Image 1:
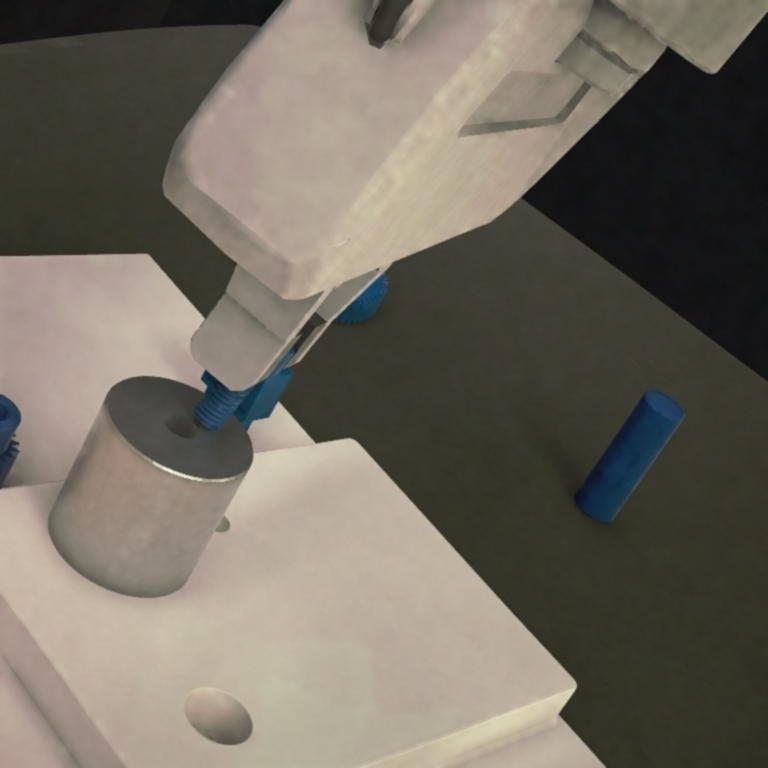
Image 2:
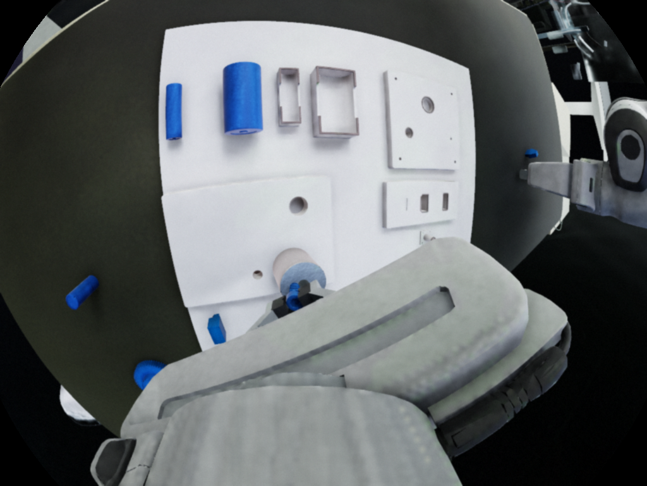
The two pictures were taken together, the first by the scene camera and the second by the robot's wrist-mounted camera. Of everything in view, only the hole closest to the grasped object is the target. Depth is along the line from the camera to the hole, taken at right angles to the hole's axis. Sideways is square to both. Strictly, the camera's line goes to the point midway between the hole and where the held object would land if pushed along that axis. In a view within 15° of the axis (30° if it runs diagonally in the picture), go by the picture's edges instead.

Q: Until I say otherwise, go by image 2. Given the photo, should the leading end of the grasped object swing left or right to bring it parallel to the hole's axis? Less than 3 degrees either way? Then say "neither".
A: Left
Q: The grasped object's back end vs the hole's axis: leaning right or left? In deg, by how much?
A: Left, 10 degrees
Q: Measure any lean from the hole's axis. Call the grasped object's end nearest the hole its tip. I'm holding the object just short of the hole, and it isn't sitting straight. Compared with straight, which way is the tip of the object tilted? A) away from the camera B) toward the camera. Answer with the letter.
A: A
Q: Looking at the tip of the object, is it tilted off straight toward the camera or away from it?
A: Away
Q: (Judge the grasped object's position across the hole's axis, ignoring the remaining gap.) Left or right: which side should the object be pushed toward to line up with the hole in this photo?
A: right
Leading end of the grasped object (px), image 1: (206, 419)
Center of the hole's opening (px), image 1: (181, 426)
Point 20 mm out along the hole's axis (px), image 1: (214, 362)
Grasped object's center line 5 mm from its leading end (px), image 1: (217, 404)
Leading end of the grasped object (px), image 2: (294, 287)
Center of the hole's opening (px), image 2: (303, 284)
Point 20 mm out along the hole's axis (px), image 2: (310, 295)
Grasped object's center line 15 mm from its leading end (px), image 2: (295, 295)
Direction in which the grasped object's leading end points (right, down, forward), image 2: [-0.12, -0.23, 0.97]
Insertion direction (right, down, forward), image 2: [-0.33, -0.26, 0.91]
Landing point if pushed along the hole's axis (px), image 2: (294, 286)
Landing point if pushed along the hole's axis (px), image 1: (204, 422)
